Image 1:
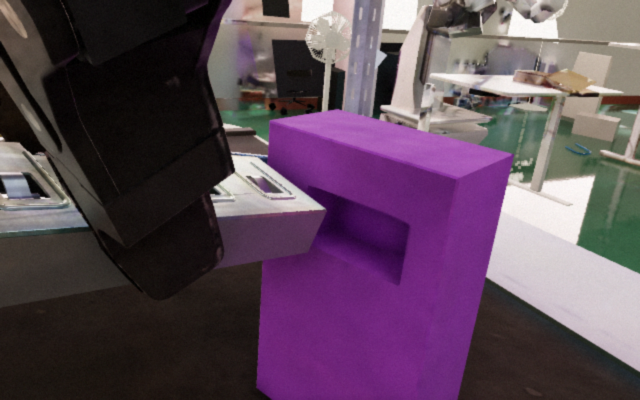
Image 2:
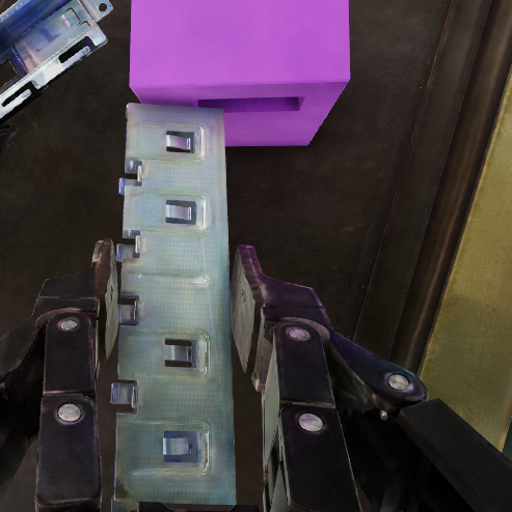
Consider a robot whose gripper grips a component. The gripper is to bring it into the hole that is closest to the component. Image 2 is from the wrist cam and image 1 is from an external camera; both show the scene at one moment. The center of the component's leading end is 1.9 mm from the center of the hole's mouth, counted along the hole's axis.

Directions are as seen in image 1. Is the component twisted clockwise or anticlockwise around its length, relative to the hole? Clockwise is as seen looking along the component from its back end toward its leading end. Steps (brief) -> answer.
Across its leading end, its midline runs from (274, 223) to (292, 181)
Matched to the hole, that would run from (278, 226) to (288, 179)
So it's rolled about 14° clockwise
Final answer: Clockwise
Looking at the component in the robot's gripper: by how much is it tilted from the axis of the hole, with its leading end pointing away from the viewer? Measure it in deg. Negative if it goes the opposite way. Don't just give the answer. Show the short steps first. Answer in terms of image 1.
If it were straight, the component would be seen about 48° from end-on
It's seen about 41° from end-on
Its back end leans 48 - 41 = 7° toward the viewer, so its leading end points away from the viewer
Final answer: +7
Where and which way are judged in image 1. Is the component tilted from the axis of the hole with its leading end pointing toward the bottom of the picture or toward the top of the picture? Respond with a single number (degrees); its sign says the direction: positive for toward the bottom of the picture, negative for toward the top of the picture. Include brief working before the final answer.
Leading end at (283, 203)
50 mm back along its center line: (136, 212)
If it were straight, that would be at (131, 253)
The difference has a component of 34.8 px toward the top of the picture
At about 4.39 px/mm, that's 34.8 / 4.39 = 7.9 mm
Its back end leans asin(7.9 / 50) = 9° that way, so its leading end points toward the bottom of the picture
Final answer: +9
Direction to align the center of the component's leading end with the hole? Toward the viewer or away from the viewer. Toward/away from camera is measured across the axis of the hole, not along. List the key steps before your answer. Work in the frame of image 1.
Image 1: leading end at (283, 203), hole at (351, 232)
Image 2: leading end at (173, 111), hole at (247, 105)
Let g be the gap along the axis, d the offset away from image 1's camera, and s the offset downward in image 1
s ≈ -15.0 mm
In image 1 it looks 14.8 mm out along the axis: 0.67 g + 0.74 d + 0.06 s = 14.8
In image 2 it looks 1.5 mm out along the axis: 0.97 g + 0.14 d + 0.21 s = 1.5
Solving: g = 2.0 mm, d = 19.4 mm
Final answer: Toward
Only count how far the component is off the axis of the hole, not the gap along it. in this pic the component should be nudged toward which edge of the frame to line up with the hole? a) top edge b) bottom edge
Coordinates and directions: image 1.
b
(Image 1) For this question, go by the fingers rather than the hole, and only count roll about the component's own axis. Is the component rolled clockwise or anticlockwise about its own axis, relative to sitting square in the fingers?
Clockwise
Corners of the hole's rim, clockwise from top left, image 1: (306, 183), (410, 222), (399, 287), (302, 241)
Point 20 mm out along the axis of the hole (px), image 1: (302, 254)
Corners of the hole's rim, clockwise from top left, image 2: (191, 99), (305, 96), (299, 110), (196, 113)
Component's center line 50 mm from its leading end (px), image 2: (169, 259)
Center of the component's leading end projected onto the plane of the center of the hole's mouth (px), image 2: (173, 106)
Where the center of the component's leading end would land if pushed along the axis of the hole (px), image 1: (288, 201)
